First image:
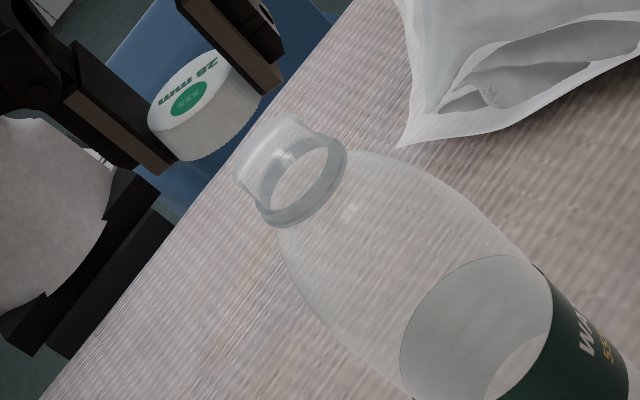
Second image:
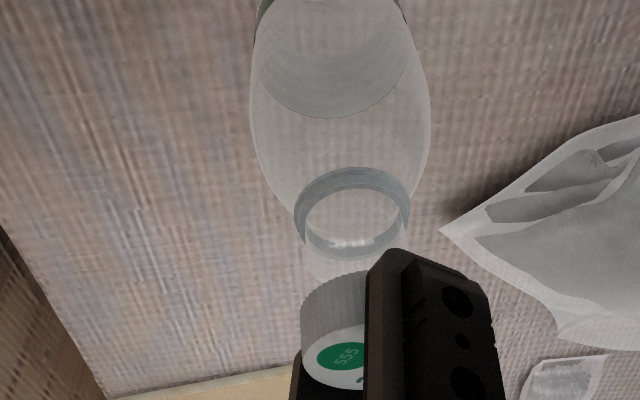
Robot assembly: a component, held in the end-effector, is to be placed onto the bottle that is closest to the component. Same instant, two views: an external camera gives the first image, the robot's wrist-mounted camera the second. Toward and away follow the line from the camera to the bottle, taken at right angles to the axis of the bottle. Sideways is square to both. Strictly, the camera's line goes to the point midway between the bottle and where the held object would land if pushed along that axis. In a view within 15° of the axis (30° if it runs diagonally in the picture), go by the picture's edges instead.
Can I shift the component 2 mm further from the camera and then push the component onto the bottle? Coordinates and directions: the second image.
No. Swing the component's rear end 4° nearer to the camera, pivoting on its leading end. Then make that move, and push it straight on.
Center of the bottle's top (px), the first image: (266, 149)
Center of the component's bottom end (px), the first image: (219, 119)
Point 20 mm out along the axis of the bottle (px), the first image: (217, 105)
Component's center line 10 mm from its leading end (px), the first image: (195, 93)
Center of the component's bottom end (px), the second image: (367, 308)
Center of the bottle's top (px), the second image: (357, 257)
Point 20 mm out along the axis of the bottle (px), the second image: (368, 325)
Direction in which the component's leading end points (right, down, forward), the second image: [-0.08, -0.74, 0.67]
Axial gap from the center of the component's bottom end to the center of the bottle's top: 17 mm
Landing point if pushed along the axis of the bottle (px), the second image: (358, 251)
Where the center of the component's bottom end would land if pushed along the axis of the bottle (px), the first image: (260, 156)
